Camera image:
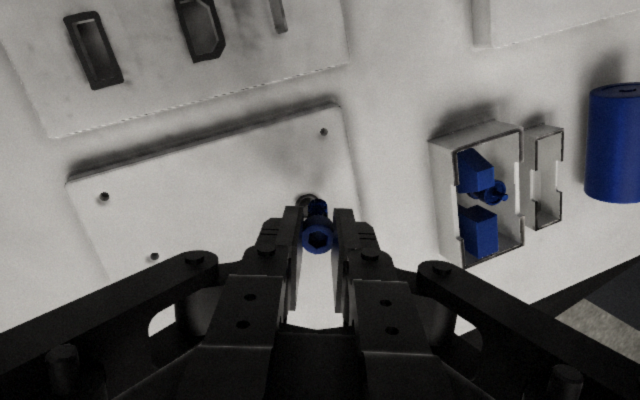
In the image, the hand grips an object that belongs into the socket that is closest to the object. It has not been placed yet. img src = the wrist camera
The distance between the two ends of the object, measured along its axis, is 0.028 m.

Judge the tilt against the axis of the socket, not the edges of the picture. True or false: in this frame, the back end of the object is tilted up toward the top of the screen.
False

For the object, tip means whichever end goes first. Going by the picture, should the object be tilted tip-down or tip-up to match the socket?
tip-down

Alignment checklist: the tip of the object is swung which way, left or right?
right

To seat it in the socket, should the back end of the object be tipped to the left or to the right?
right

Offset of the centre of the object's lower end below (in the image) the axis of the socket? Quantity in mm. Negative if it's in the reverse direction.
-2.9

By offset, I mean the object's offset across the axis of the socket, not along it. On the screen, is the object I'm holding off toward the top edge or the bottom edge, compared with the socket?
top
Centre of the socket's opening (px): x=307, y=206
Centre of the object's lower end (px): x=317, y=206
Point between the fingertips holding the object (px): x=317, y=238
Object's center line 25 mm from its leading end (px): x=317, y=235
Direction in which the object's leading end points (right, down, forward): [-0.01, -0.41, 0.91]
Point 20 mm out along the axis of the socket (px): x=322, y=222
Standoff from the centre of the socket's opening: 9.6 mm
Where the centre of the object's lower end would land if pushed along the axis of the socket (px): x=310, y=199
